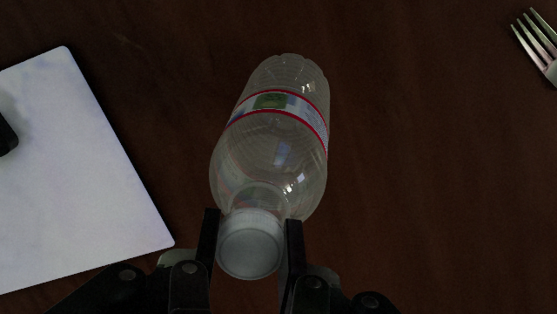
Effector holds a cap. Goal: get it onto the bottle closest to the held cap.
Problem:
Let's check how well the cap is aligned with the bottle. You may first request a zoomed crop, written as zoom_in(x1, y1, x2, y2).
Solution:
zoom_in(180, 170, 320, 310)
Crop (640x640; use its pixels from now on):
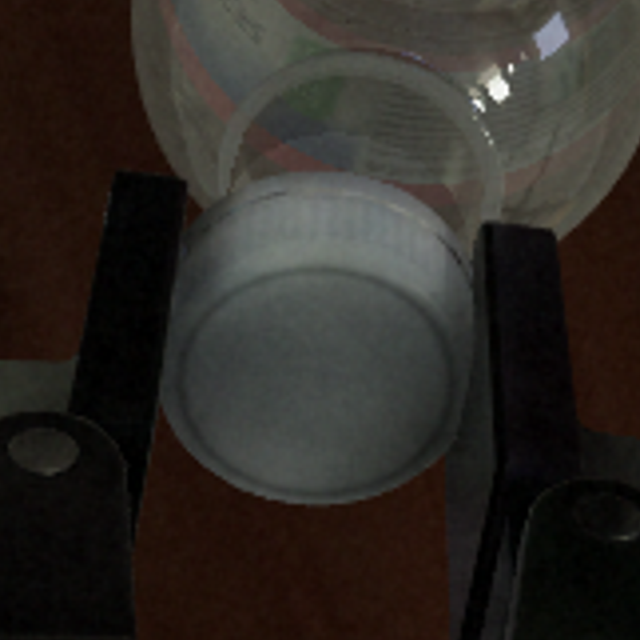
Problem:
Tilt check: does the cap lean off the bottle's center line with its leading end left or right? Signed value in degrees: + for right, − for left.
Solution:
-7
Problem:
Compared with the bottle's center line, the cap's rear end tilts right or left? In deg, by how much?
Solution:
7 degrees right
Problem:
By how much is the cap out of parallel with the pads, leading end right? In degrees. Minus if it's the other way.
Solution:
0
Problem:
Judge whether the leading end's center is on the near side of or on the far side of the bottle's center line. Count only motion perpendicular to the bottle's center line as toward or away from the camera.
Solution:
near side
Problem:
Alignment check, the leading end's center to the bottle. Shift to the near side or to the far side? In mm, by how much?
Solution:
4.1 mm to the far side
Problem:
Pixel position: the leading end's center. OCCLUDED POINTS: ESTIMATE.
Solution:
(319, 305)
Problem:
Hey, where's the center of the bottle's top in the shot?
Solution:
(344, 242)
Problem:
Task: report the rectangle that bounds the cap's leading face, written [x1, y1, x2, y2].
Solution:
[160, 168, 477, 433]
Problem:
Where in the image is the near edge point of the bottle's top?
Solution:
(371, 136)
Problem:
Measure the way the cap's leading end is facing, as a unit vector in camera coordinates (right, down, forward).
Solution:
[-0.03, -0.43, 0.90]
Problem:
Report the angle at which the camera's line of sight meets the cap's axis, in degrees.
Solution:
35
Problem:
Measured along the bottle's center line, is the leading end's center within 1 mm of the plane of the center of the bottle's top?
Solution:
no
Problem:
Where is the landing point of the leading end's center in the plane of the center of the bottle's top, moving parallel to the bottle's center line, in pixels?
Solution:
(345, 205)
